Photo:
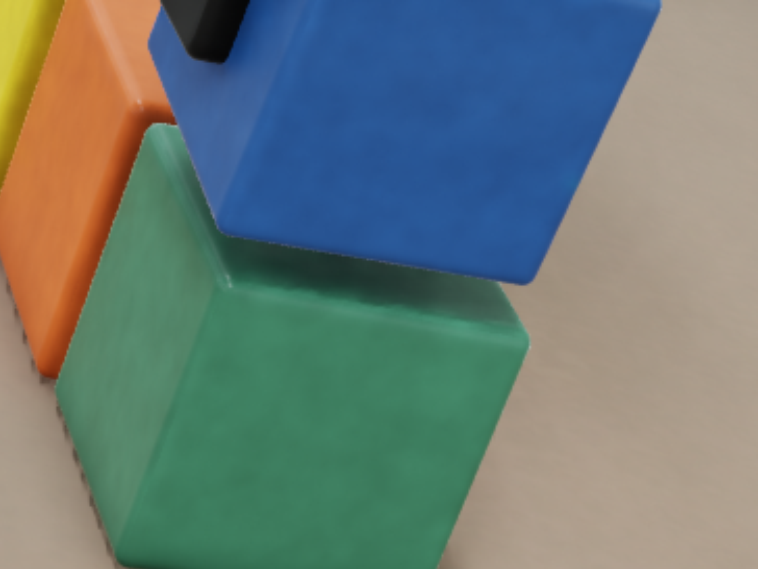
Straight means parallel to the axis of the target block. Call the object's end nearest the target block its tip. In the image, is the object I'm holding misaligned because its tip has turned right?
No

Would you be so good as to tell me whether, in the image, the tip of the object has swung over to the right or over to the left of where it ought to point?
It has swung 2° over to the left.

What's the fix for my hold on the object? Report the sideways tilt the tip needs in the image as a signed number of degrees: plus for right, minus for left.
2°

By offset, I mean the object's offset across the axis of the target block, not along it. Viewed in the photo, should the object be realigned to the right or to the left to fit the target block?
Right

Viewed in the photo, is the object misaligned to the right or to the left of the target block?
Left

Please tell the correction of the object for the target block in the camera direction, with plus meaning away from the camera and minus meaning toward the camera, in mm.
+4.8 mm

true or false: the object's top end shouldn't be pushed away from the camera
false

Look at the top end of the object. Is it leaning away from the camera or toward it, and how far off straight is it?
Toward the camera, 5 degrees
